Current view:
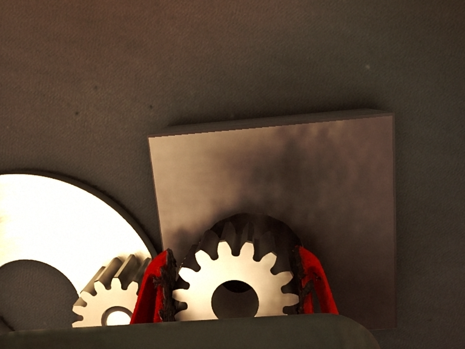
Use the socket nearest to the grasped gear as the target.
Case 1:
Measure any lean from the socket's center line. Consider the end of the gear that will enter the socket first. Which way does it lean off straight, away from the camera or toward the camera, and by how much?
Away from the camera, 4°
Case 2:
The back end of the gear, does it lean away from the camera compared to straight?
No
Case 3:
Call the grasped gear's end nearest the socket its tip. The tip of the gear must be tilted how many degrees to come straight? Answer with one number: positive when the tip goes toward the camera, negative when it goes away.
+4°
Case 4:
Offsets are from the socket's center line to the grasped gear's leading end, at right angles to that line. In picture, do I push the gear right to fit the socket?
Yes
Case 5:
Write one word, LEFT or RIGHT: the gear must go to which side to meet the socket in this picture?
RIGHT
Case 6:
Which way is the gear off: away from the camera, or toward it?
toward
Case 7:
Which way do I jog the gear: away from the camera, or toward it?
away
